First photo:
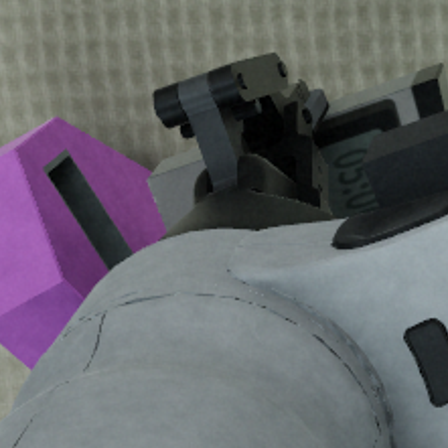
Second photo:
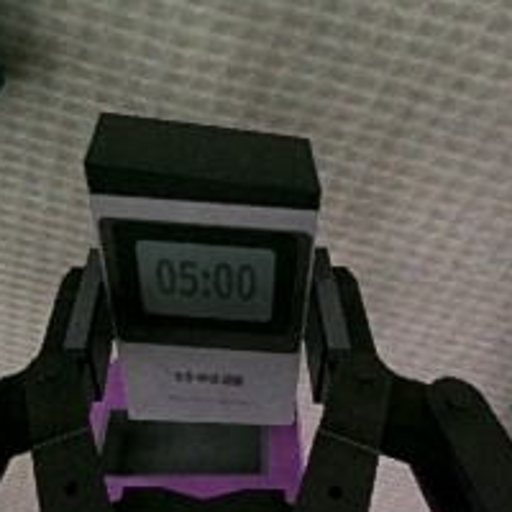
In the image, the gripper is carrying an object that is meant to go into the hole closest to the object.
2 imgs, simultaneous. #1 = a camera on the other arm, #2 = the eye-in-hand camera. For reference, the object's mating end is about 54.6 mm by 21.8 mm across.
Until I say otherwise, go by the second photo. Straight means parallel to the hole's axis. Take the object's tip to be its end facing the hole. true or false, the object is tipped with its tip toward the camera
false

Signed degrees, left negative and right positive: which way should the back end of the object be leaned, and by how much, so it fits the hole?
-10.3°

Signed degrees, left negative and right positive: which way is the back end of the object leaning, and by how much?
+10.3°

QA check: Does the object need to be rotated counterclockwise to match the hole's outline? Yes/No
No

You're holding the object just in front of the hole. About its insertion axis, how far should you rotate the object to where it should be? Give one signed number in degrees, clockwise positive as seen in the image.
+2.4°

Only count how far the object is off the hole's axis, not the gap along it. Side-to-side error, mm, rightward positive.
15.1 mm
